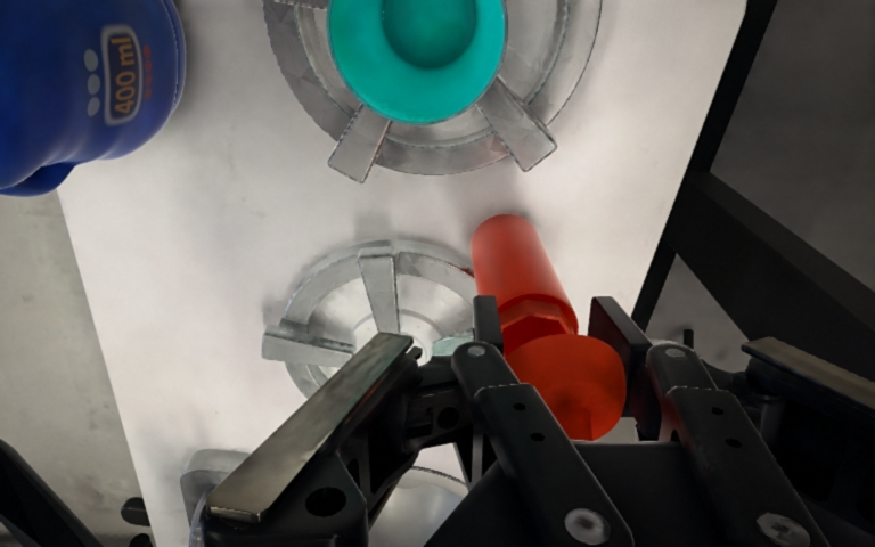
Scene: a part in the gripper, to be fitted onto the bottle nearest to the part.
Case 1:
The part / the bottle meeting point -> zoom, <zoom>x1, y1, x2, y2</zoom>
<zoom>360, 110, 740, 490</zoom>
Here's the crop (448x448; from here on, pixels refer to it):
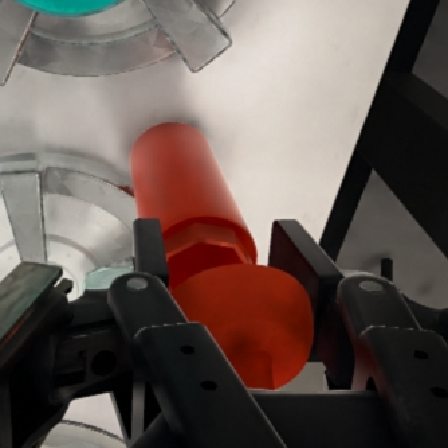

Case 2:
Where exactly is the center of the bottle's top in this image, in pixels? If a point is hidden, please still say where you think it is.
[204, 278]

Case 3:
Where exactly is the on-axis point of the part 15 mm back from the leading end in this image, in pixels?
[245, 371]

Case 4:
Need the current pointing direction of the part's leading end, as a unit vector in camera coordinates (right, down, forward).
[0.01, -0.61, 0.79]

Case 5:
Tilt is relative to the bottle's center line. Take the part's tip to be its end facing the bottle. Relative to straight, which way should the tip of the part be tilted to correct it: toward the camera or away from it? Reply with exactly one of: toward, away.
away

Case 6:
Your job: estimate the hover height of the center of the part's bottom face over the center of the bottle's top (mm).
35 mm

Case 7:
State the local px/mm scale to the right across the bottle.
3.4

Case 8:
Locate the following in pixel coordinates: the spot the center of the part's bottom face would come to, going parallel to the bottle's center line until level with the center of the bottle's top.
[212, 234]

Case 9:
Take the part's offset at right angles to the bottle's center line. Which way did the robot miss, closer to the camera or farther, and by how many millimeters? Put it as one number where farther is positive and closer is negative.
-15 mm

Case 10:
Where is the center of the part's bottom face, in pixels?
[232, 316]
